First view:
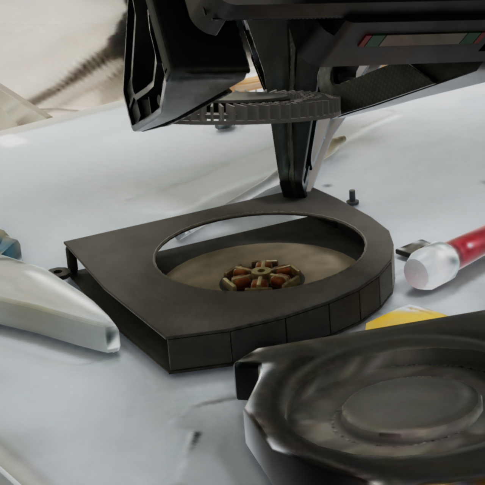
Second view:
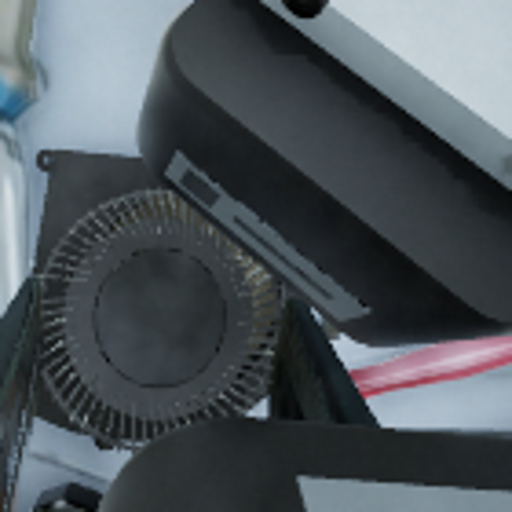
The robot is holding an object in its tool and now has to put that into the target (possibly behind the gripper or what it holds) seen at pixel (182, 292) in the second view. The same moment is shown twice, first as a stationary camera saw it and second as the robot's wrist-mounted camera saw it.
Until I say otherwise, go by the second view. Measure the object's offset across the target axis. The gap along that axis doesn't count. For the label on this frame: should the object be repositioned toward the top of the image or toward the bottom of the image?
Bottom

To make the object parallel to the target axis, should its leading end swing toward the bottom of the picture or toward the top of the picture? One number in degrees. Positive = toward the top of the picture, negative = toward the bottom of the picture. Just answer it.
9

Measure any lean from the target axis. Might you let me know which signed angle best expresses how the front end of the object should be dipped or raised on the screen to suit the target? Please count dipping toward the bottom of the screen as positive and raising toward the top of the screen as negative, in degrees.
-9°

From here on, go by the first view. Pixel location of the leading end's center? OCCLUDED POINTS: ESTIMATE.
(235, 114)

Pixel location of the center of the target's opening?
(259, 250)

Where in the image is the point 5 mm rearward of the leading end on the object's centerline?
(234, 96)

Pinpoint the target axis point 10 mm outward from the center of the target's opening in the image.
(257, 217)

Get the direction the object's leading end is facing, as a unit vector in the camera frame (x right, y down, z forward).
[0.01, 0.99, 0.16]

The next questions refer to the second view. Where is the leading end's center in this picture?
(159, 314)

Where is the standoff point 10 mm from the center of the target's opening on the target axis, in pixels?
(180, 299)

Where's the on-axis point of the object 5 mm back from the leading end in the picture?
(160, 315)

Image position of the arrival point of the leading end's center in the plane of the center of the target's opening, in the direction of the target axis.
(172, 282)

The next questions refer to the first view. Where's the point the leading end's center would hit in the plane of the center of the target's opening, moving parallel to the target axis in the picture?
(245, 249)

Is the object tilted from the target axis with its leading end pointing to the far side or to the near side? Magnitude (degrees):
Near side, 13°

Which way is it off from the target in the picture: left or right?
Left

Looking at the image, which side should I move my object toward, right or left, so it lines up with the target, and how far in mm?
Right, 4.0 mm

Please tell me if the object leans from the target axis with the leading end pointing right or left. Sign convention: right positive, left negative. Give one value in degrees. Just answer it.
-4
